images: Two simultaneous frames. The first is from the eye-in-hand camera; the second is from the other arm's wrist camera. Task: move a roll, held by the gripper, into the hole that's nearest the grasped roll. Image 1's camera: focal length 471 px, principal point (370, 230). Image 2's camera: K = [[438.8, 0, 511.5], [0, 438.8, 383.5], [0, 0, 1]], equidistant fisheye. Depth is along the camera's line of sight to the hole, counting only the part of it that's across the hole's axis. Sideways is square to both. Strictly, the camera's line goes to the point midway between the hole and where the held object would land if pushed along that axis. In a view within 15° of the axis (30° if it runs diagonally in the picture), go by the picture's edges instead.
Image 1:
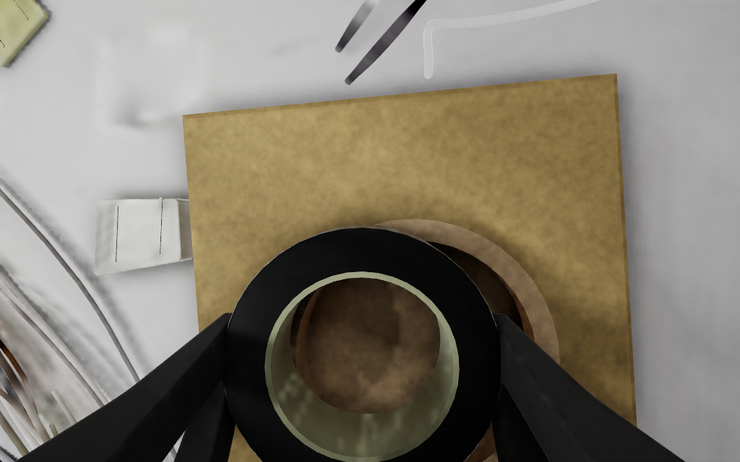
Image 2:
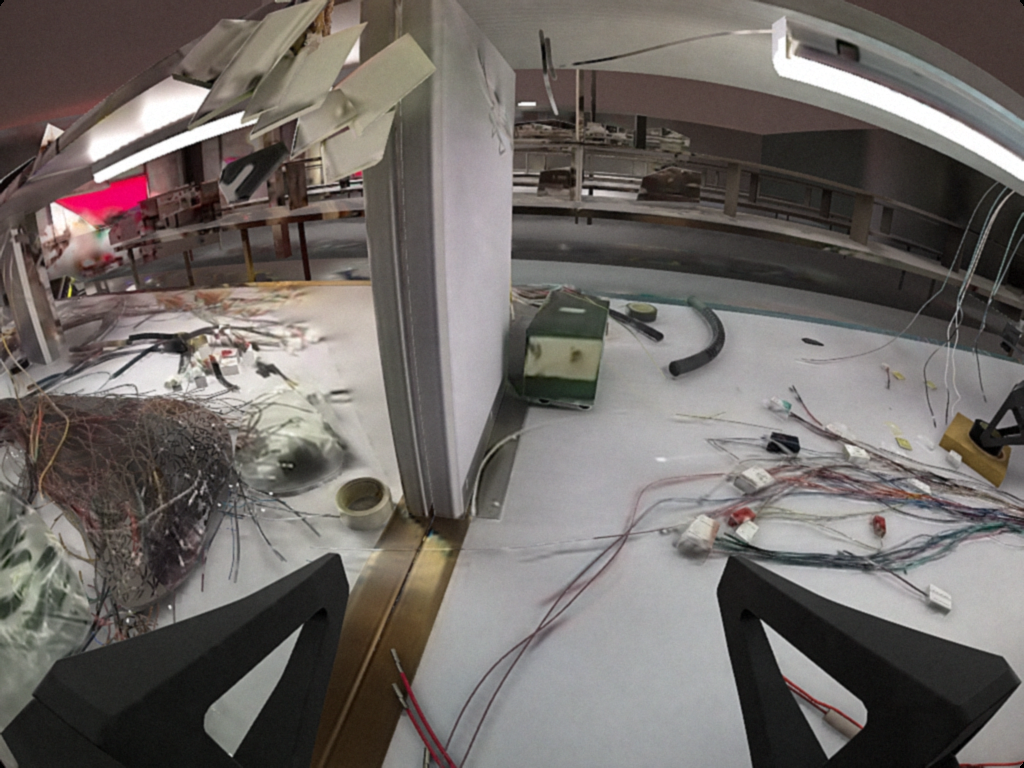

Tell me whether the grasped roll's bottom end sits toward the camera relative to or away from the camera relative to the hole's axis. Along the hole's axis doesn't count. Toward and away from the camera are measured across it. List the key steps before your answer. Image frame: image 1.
Image 1: leading end at (364, 339), hole at (413, 360)
Image 2: leading end at (983, 444), hole at (987, 445)
Let g be the gap along the axis, d the offset away from image 1's camera, and s the offset to the right in image 1
s ≈ -12.8 mm
In image 1 it looks -4.2 mm out along the axis: 0.29 g + 0.94 d + 0.17 s = -4.2
In image 2 it looks -1.6 mm out along the axis: 0.95 g - 0.07 d + 0.31 s = -1.6
Solving: g = 2.3 mm, d = -2.9 mm
=> toward

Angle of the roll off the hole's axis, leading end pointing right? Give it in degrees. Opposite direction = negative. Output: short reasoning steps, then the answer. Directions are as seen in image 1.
Leading end at (364, 339)
20 mm back along its center line: (361, 366)
If it were straight, that would be at (353, 365)
The difference has a component of 7.9 px right
At about 4.87 px/mm, that's 7.9 / 4.87 = 1.6 mm
Its tail end leans asin(1.6 / 20) = 5° that way, so its leading end points left
=> -5

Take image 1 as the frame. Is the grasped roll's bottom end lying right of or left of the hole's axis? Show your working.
Leading end at (364, 339), hole at (413, 360)
Gap along the axis ≈ 2.3 mm
Pushed straight in, it lands at (365, 337)
Its miss has a component of 51.0 px left
Scale that way ≈ 4.0 px/mm
Offset = 51.0 / 4.0 = 12.8 mm
=> left
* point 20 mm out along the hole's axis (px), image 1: (412, 389)
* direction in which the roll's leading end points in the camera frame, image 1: [0.02, -0.05, 1.00]
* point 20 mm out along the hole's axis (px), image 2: (993, 432)
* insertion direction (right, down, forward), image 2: [0.00, 0.87, 0.49]
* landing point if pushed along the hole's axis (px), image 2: (983, 445)
